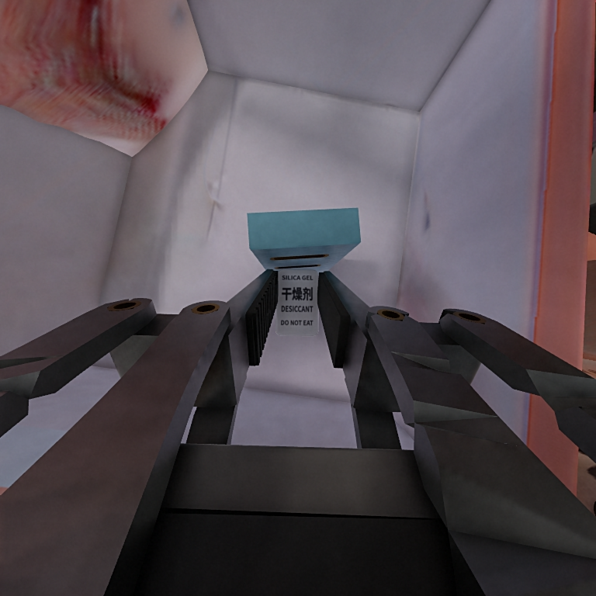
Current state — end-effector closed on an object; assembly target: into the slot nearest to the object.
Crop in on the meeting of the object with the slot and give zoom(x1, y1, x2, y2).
zoom(230, 240, 350, 360)
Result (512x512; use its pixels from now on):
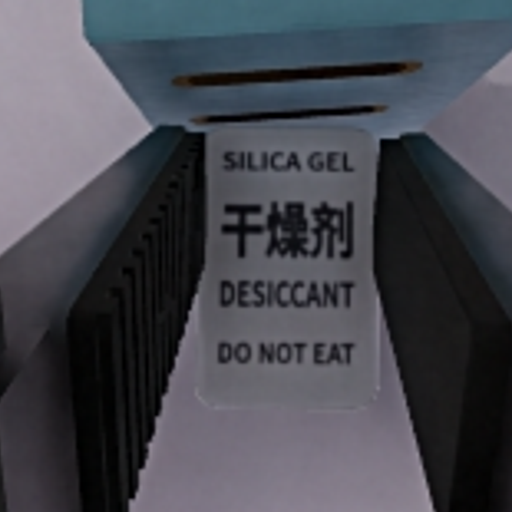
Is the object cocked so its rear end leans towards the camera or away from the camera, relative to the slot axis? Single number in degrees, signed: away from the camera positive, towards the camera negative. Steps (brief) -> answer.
If it were straight, the object would be seen about 79° from end-on
It's seen about 72° from end-on
Its rear end leans 79 - 72 = 7° towards the camera, so its leading end points away from the camera
Answer: -7
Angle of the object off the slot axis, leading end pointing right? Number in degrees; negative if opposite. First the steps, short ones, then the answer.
Leading end at [289, 125]
30 mm back along its center line: [286, 310]
If it were straight, that would be at [303, 310]
The difference has a component of 16.0 px left
At about 6.29 px/mm, that's 16.0 / 6.29 = 2.5 mm
Its rear end leans asin(2.5 / 30) = 5° that way, so its leading end points right
Answer: 5
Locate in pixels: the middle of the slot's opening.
[289, 115]
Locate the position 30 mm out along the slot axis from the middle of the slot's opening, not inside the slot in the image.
[302, 290]
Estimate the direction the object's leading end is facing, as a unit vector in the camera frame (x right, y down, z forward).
[0.01, -0.99, 0.14]
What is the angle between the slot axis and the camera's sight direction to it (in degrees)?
78
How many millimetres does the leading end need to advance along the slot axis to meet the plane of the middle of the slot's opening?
2.9 mm
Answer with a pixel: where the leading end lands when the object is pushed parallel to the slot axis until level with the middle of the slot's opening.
[288, 107]
